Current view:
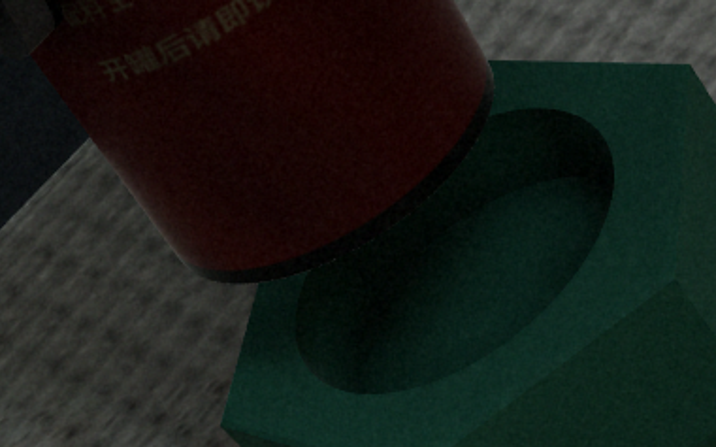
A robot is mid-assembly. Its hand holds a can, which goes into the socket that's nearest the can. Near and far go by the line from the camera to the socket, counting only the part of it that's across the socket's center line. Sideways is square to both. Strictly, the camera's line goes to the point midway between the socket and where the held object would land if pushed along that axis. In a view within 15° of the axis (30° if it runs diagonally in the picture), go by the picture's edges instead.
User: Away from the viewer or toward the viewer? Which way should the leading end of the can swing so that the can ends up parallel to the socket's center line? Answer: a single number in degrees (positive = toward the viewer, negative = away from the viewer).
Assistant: -1.0
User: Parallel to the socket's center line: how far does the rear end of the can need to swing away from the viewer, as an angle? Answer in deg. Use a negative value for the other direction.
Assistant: -1.0
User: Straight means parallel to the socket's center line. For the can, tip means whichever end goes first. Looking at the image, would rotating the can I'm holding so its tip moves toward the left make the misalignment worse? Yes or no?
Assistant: Yes
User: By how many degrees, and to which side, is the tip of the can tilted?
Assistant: 6.2° to the left
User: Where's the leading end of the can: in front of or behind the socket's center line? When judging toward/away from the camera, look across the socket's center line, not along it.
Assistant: behind
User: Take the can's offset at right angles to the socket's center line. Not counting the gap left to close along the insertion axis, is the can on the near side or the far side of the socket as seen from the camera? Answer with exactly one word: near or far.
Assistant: far
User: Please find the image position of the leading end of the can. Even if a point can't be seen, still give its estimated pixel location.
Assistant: (331, 158)
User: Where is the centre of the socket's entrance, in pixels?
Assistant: (448, 245)
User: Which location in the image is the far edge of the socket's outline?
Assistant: (386, 172)
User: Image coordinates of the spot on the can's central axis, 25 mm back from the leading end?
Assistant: (243, 21)
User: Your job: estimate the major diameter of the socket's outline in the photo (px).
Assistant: 374 px
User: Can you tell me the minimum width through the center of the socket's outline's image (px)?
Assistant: 207 px
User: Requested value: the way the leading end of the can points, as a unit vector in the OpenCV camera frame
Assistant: [0.48, 0.68, 0.56]
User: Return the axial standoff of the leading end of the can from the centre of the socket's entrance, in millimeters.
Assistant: 19 mm
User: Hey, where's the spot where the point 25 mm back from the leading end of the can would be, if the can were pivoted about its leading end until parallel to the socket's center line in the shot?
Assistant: (228, 34)
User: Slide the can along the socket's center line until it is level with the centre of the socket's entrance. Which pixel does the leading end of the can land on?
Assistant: (402, 244)
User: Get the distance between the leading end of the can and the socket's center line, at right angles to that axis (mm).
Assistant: 10 mm
